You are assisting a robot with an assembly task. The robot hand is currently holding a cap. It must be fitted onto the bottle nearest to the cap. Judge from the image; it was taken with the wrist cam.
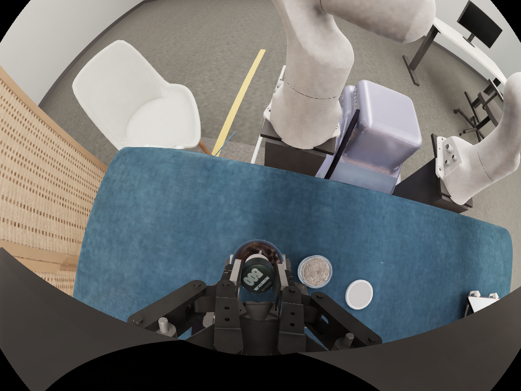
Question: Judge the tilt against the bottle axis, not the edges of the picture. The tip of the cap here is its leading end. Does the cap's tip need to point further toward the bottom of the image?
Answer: Yes
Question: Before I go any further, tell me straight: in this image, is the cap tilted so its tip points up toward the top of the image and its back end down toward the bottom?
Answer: Yes
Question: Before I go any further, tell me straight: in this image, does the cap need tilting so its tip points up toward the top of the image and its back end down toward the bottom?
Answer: No
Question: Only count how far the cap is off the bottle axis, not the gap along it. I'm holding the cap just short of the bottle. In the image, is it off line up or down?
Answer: down
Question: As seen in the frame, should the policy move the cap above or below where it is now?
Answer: Above
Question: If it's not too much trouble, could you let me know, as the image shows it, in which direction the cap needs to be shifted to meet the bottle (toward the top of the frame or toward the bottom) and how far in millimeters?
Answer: Toward the top of the frame, 4.5 mm
